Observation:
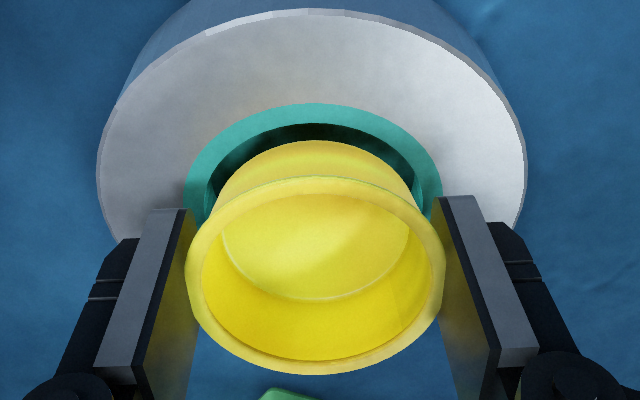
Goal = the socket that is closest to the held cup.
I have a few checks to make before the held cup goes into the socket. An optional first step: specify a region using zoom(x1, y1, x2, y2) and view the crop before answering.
zoom(120, 20, 490, 390)
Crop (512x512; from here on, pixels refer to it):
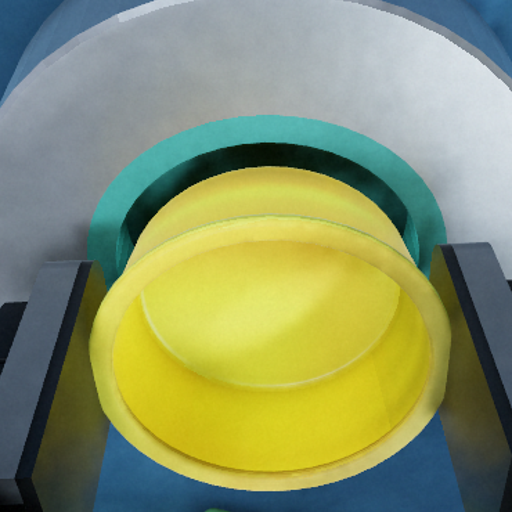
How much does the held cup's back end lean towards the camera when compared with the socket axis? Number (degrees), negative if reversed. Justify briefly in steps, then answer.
If it were straight, the held cup would be seen about 44° from end-on
It's seen about 37° from end-on
Its back end leans 44 - 37 = 7° towards the camera, so its leading end points away from the camera
Answer: 7
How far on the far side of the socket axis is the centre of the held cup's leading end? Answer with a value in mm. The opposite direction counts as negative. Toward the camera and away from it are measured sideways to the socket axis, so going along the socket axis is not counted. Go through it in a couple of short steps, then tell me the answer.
Leading end at (270, 286), socket at (268, 268)
Gap along the axis ≈ 4.1 mm
Pushed straight in, it lands at (269, 267)
Its miss has a component of 0.6 px towards the camera
Scale that way ≈ 4.77 px/mm
Offset = 0.6 / 4.77 = 0.1 mm
Answer: -0.1
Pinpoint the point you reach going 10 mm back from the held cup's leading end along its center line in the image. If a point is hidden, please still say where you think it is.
(271, 330)
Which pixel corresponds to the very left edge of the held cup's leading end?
(130, 289)
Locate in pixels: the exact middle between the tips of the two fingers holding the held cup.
(269, 324)
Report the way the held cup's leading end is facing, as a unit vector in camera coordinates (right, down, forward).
[-0.02, -0.56, 0.83]
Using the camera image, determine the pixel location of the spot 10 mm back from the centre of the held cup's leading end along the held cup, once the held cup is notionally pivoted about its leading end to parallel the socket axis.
(271, 336)
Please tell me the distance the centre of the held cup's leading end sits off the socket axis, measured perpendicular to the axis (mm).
0.3
